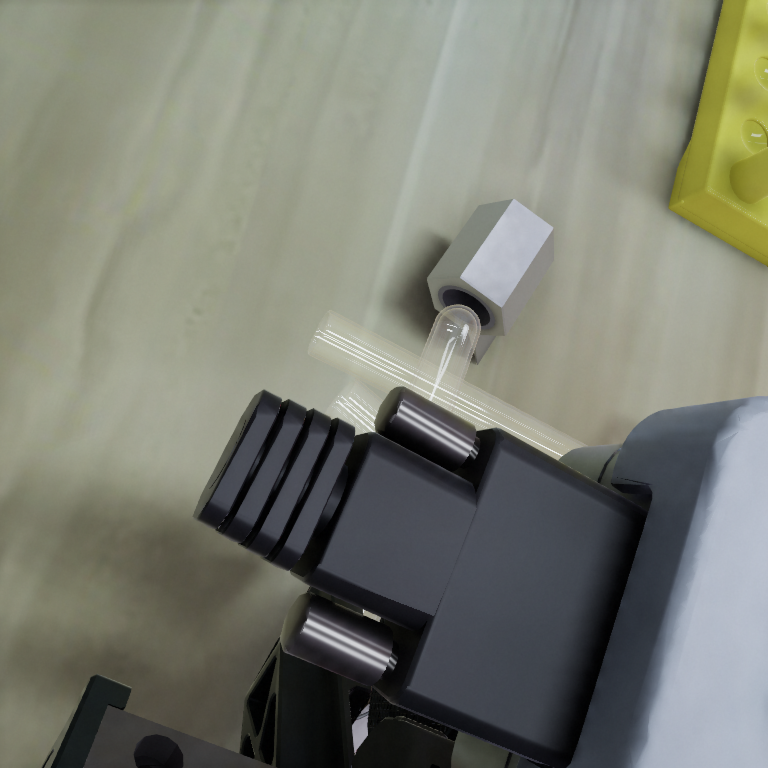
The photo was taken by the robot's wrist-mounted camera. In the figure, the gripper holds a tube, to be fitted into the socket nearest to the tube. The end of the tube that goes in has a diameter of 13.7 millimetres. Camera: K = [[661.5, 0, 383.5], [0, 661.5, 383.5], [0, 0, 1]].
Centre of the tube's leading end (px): [464, 308]
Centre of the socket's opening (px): [465, 307]
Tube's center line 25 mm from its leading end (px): [437, 381]
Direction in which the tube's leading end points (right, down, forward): [0.35, -0.86, 0.38]
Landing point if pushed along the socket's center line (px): [466, 306]
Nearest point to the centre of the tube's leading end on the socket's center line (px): [464, 310]
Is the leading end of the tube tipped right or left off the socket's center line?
Left
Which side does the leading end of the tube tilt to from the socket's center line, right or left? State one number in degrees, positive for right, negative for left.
-11.7
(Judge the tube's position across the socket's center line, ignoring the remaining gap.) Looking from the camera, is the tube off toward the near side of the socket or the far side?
Near side
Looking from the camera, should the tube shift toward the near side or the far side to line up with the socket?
Far side
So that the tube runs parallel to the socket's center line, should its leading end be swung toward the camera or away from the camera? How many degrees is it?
Toward, 3.6°
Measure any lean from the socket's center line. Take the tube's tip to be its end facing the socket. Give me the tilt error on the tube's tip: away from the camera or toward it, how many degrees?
Away from the camera, 3.6°
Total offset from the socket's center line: 1 mm
